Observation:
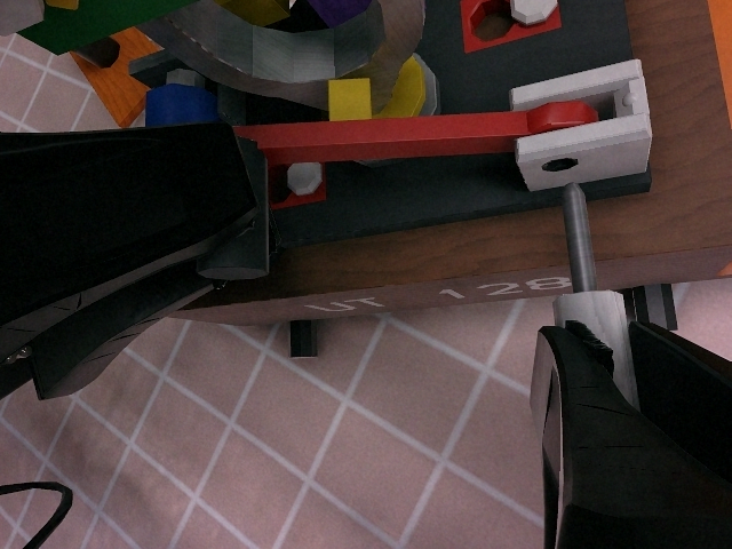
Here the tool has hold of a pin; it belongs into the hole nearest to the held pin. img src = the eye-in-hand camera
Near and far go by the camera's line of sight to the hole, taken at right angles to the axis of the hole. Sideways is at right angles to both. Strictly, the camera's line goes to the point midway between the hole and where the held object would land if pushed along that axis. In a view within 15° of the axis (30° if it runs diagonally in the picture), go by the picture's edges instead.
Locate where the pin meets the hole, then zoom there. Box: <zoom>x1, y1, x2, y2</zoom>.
<zoom>480, 110, 690, 320</zoom>
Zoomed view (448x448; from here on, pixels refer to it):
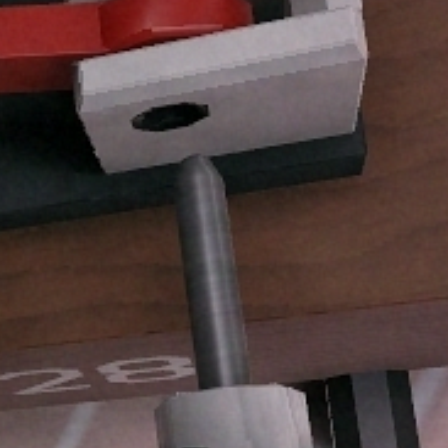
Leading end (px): [194, 158]
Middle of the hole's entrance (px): [169, 117]
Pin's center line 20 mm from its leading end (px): [219, 340]
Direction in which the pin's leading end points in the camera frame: [-0.03, -0.97, 0.26]
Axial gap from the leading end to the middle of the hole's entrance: 6.0 mm
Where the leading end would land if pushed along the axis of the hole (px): [187, 104]
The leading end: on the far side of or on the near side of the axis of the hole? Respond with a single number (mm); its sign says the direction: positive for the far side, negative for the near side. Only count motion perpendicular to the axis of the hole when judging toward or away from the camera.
-2.8
